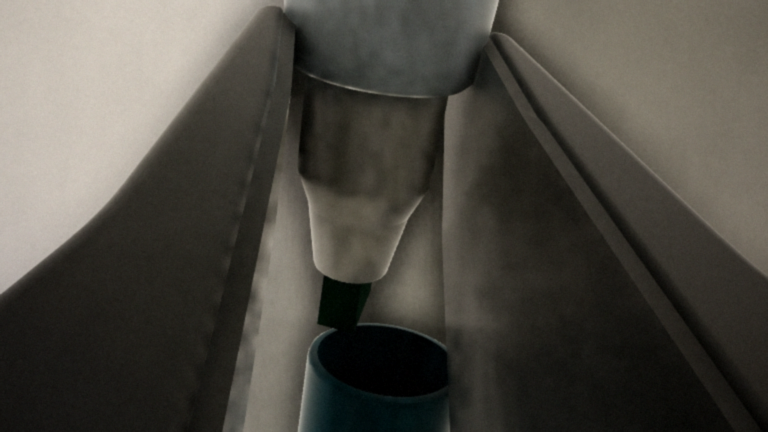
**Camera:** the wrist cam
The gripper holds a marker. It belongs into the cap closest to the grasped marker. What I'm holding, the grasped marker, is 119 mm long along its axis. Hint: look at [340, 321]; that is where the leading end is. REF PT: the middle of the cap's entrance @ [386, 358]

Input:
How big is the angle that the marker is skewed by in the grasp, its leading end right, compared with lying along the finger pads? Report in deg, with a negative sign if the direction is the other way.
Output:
-1

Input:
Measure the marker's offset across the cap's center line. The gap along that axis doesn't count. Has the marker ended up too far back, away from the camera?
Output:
Yes

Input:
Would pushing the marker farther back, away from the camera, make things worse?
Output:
Yes

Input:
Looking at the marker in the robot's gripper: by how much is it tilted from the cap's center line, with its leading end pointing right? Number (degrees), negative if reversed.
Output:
0

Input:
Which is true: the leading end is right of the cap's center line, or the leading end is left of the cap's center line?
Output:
Left

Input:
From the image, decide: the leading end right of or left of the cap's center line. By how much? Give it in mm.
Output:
Left, 4.6 mm

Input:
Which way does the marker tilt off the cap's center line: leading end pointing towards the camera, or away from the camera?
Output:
Away

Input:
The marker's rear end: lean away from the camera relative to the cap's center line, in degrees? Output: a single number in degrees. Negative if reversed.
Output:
-3
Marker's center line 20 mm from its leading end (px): [371, 109]
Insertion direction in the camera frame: [-0.14, 0.93, 0.35]
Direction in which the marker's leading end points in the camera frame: [-0.15, 0.91, 0.39]
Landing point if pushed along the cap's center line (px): [337, 341]
